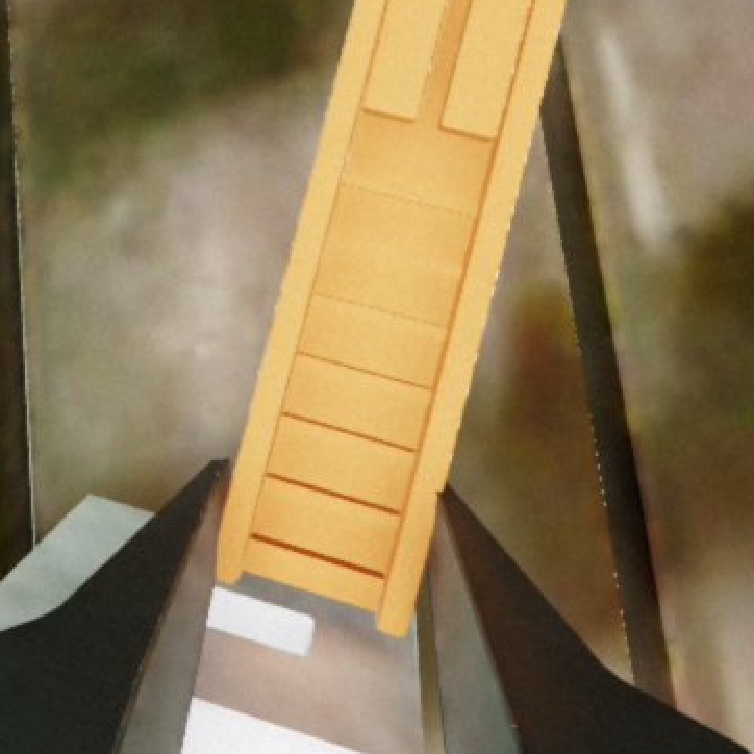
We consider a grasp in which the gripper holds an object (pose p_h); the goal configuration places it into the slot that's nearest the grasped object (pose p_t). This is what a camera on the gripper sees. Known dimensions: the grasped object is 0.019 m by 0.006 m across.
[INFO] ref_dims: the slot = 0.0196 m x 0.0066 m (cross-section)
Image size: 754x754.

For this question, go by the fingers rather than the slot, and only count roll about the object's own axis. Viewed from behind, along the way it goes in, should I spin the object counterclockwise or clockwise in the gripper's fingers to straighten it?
counterclockwise
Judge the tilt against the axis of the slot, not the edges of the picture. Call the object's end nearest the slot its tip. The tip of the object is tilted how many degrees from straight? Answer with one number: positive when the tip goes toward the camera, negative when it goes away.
+4°
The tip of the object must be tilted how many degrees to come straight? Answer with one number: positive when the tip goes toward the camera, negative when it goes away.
-4°
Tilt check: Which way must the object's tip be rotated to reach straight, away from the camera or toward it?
The tip must be rotated 4° away from the camera.
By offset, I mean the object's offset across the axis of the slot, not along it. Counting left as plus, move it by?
8.4 mm
